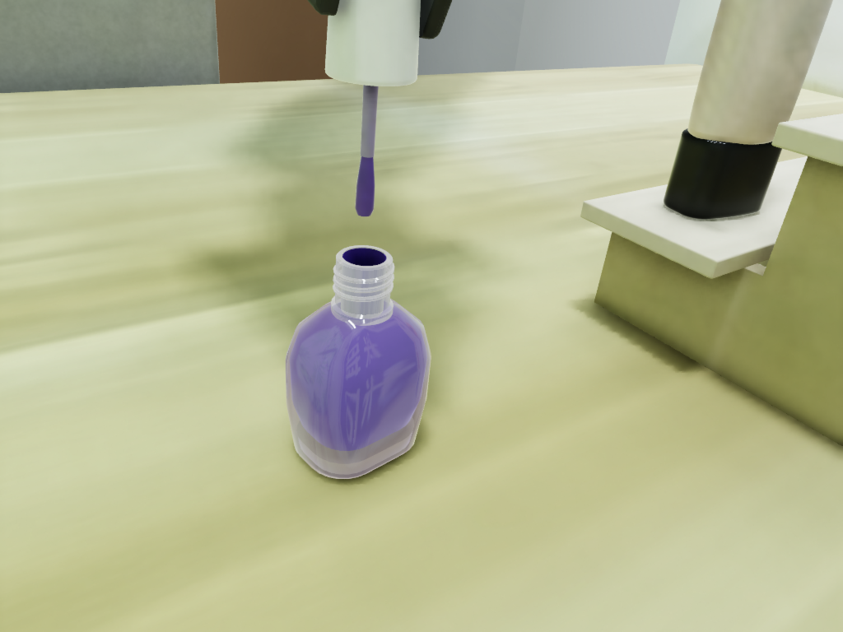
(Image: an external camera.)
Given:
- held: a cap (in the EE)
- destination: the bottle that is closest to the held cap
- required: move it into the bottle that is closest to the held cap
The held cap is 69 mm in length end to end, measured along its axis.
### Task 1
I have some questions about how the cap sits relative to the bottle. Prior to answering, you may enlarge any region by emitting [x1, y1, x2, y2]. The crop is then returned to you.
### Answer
[230, 70, 460, 300]
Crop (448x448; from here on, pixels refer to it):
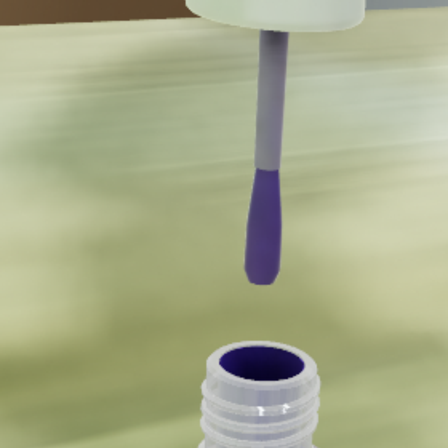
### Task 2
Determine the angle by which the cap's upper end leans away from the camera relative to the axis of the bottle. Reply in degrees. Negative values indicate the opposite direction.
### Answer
0
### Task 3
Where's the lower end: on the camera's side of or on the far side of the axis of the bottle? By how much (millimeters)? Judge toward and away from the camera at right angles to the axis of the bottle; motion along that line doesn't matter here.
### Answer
2.9 mm to the far side
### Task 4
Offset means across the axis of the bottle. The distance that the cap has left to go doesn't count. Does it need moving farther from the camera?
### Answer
No.
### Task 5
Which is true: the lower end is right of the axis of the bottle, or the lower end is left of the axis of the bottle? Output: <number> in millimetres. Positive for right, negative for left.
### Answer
-0.5
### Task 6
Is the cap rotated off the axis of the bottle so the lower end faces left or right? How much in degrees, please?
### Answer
0°
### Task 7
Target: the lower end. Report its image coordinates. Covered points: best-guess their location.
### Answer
(261, 281)
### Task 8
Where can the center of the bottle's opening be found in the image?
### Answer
(262, 362)
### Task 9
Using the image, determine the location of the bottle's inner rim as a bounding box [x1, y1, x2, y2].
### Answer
[220, 344, 303, 380]
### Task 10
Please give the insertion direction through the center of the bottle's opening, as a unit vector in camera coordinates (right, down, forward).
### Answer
[-0.09, 0.86, 0.50]
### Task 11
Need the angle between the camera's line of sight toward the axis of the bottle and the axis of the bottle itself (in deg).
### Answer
65
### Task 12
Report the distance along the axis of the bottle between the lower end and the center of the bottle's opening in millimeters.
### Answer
8.2 mm
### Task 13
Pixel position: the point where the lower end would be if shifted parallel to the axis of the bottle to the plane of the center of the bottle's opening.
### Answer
(258, 350)
